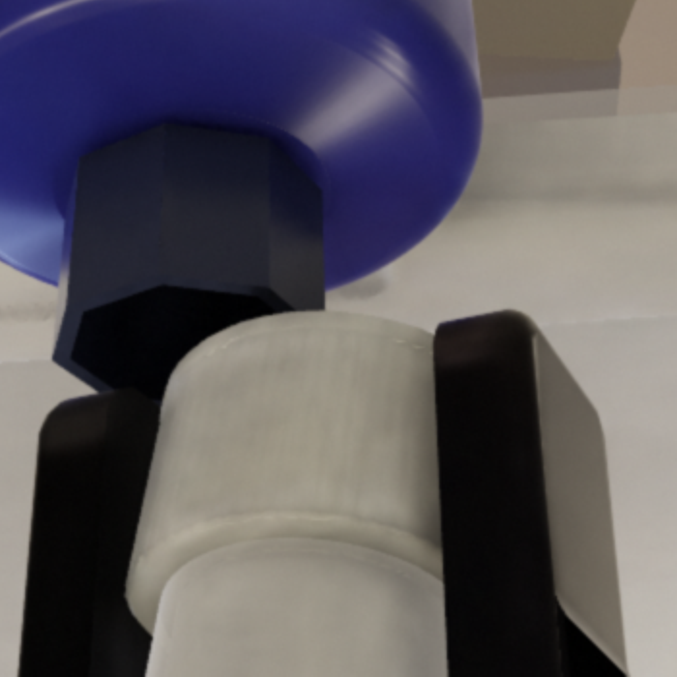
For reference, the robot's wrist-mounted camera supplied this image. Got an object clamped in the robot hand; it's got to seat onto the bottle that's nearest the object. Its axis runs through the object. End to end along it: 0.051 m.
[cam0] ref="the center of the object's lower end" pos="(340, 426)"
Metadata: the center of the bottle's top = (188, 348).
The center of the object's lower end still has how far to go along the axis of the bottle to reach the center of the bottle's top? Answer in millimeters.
7 mm
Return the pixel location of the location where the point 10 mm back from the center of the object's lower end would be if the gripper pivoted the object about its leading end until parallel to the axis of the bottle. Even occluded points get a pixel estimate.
(344, 549)
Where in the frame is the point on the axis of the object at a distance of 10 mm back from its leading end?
(327, 538)
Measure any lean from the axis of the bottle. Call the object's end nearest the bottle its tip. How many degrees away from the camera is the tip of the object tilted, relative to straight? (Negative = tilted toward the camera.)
8.9°
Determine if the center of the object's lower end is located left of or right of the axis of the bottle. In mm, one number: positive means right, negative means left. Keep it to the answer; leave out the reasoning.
12
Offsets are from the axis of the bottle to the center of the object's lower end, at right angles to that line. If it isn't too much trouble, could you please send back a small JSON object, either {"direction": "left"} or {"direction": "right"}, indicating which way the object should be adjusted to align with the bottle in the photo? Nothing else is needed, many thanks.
{"direction": "left"}
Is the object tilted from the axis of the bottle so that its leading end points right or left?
Right
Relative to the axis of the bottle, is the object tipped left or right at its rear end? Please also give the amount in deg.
7.6° left
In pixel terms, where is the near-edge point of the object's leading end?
(350, 310)
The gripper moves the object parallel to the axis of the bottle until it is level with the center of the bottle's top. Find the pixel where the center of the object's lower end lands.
(337, 347)
